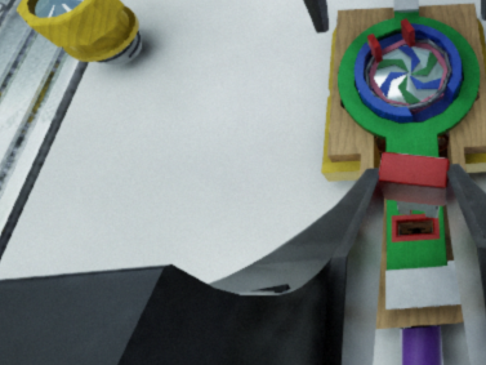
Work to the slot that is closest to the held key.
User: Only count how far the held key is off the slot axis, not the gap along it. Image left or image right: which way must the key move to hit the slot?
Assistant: Image left

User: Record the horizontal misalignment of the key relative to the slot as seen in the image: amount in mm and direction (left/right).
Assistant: 3 mm right

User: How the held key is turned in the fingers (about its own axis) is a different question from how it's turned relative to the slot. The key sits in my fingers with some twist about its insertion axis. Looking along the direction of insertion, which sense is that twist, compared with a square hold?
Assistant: Clockwise

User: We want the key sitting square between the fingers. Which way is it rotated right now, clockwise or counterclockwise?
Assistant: Right now it's rotated clockwise, by 9.5°.

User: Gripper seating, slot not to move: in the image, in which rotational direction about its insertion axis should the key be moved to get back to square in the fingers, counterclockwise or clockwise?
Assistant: Counterclockwise

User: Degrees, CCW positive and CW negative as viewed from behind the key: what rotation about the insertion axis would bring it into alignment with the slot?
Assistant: 10.3°

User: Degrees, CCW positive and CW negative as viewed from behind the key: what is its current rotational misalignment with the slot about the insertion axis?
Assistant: -10.3°

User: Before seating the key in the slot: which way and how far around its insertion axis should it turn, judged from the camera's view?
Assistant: counterclockwise 10.3°

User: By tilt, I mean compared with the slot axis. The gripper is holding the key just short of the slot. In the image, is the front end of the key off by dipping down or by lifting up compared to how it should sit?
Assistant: down

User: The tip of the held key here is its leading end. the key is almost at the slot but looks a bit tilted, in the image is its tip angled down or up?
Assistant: its tip is angled down.
